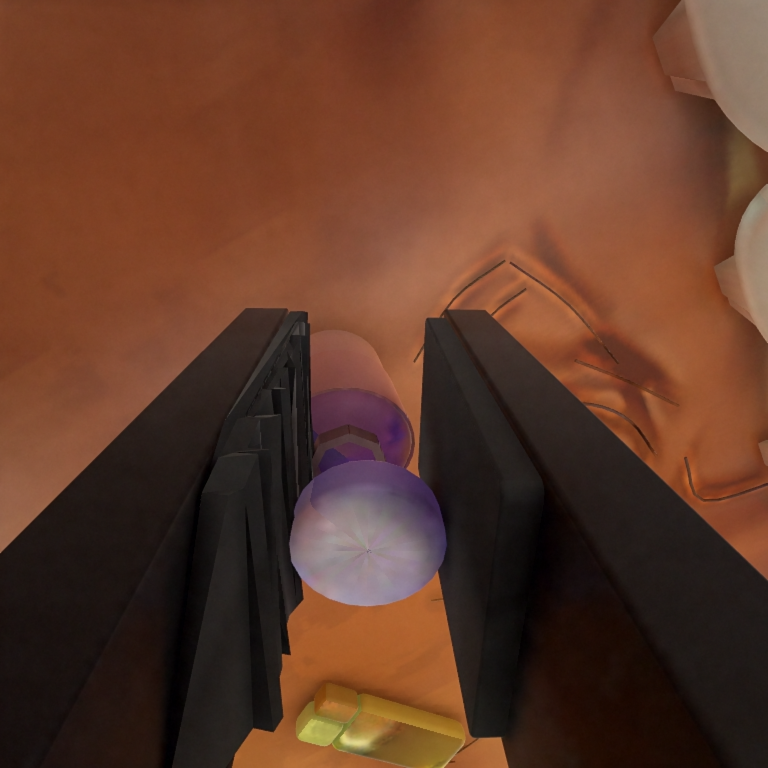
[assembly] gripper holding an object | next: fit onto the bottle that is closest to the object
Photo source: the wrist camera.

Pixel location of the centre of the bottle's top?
(348, 470)
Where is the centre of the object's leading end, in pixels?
(367, 515)
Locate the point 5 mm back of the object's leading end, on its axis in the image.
(368, 538)
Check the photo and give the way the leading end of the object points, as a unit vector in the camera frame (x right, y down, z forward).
[-0.04, -0.28, 0.96]
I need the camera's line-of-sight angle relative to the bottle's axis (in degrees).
30.1
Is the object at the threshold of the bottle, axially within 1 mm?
no
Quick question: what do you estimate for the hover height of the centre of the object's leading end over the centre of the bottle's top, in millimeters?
21.0
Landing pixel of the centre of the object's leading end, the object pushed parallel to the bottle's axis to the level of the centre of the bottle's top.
(354, 439)
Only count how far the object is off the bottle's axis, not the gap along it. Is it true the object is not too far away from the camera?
Yes
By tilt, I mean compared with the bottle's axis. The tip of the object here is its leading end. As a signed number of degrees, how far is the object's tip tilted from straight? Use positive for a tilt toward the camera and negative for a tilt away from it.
-4.2°
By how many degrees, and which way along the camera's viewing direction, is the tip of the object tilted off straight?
4.2° away from the camera
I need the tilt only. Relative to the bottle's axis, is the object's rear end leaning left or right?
left
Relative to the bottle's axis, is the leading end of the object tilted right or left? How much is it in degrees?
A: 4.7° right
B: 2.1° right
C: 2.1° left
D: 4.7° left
A
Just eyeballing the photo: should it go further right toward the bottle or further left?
It should go further left.
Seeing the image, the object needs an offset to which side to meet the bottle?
The left
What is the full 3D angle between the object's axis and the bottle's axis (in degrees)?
6.3
